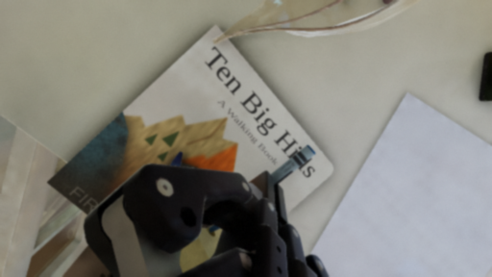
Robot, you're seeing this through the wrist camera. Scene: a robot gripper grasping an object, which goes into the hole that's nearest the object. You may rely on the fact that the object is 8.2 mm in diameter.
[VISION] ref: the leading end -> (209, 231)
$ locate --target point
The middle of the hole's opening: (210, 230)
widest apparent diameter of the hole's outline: 14 px
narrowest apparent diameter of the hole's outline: 5 px
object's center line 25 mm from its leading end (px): (236, 209)
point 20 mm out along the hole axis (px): (231, 212)
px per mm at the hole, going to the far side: 0.5
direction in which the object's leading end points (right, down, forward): [-0.76, 0.64, 0.10]
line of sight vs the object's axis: 64°
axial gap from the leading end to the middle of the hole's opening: 1.5 mm
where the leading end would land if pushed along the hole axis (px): (207, 232)
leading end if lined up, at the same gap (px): (212, 229)
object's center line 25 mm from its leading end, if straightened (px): (236, 208)

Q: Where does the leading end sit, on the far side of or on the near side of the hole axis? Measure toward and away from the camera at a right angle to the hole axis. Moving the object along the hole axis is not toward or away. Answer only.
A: near side

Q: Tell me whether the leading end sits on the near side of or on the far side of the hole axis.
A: near side
